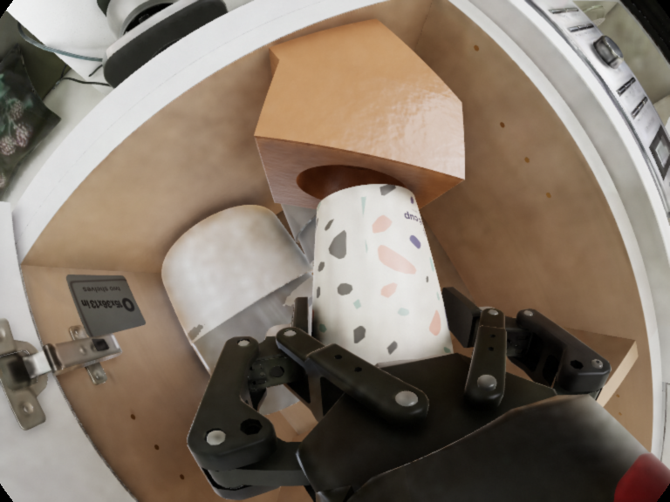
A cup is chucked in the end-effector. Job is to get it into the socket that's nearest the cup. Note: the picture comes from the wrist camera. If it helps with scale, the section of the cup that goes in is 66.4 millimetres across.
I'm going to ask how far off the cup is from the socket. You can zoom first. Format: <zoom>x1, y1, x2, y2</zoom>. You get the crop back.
<zoom>260, 70, 550, 360</zoom>
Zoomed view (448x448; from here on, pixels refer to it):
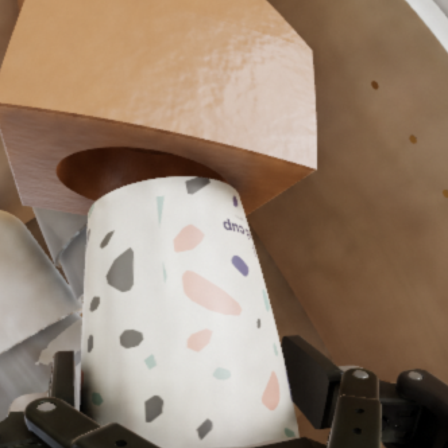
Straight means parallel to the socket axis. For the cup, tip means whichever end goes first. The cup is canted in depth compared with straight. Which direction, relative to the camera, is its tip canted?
Away from the camera
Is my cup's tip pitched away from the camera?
Yes.
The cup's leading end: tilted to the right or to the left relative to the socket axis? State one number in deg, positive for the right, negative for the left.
-13
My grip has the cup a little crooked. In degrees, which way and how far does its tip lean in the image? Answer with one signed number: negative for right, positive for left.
13°
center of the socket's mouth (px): (142, 186)
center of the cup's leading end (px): (164, 209)
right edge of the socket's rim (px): (229, 199)
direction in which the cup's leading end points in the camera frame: [-0.08, -0.97, 0.23]
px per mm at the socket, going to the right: 2.5
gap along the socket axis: 8.9 mm
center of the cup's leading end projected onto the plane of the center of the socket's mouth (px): (166, 189)
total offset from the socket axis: 9.6 mm
